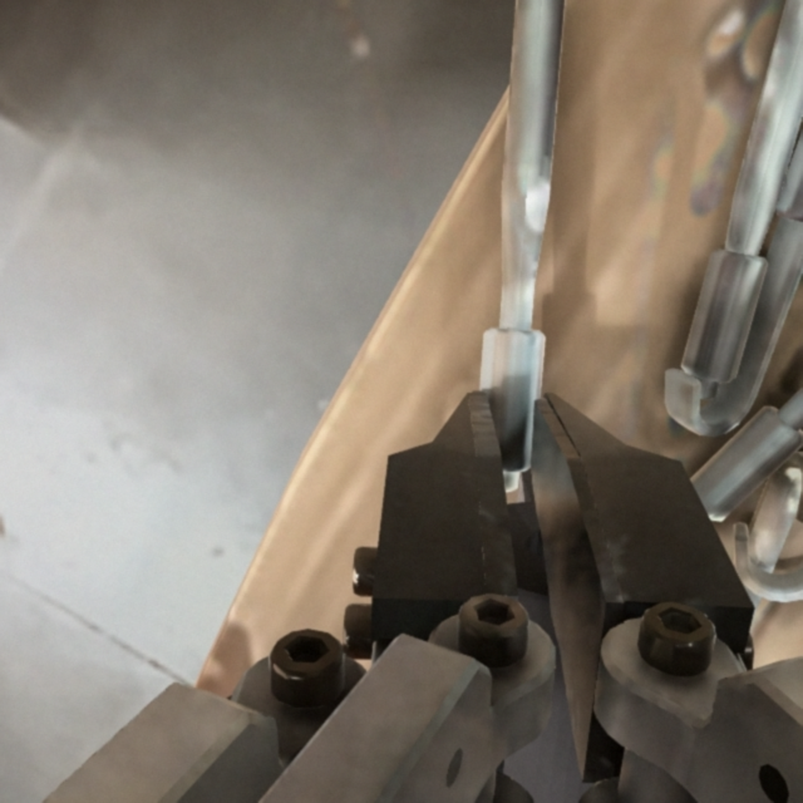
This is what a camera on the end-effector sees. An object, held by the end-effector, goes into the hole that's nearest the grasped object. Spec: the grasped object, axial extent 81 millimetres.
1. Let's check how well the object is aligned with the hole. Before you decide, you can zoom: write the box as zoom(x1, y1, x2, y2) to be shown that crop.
zoom(350, 250, 690, 590)
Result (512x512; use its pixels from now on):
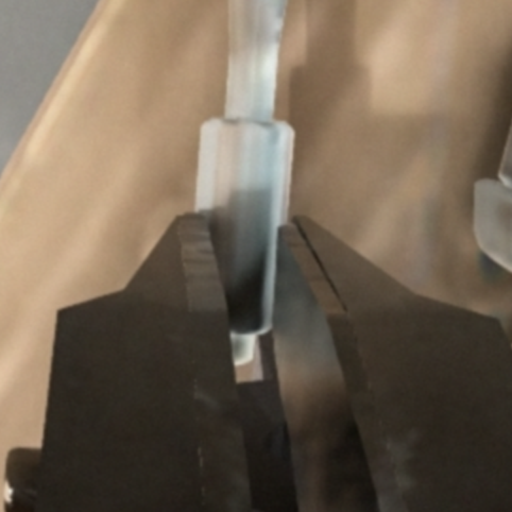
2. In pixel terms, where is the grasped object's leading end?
(229, 361)
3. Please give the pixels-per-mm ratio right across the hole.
10.8
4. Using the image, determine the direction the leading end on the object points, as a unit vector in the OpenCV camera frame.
[-0.06, 0.99, 0.15]
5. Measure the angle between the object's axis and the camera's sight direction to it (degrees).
76°
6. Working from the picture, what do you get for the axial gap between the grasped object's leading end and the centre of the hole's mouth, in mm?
5.8 mm
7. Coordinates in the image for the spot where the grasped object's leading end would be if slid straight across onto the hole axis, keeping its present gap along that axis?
(329, 389)
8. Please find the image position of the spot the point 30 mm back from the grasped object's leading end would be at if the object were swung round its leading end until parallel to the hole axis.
(259, 55)
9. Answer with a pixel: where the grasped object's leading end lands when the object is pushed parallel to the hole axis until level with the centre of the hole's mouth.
(224, 416)
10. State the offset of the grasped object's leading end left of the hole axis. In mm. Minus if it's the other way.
9.6
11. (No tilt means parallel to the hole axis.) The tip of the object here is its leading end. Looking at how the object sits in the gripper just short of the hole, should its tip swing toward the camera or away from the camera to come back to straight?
Its tip should swing 9° away from the camera.
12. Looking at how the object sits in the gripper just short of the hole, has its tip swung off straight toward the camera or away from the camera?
Its tip has swung 9° toward the camera.
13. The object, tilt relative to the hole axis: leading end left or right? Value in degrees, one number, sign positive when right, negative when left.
1
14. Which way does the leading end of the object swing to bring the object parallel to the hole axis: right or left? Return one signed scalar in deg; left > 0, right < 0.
1
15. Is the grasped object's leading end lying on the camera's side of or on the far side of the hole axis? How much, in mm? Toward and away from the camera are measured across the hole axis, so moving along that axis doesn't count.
Far side, 3.7 mm
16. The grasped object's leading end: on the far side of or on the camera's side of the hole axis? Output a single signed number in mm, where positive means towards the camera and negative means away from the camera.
-3.7
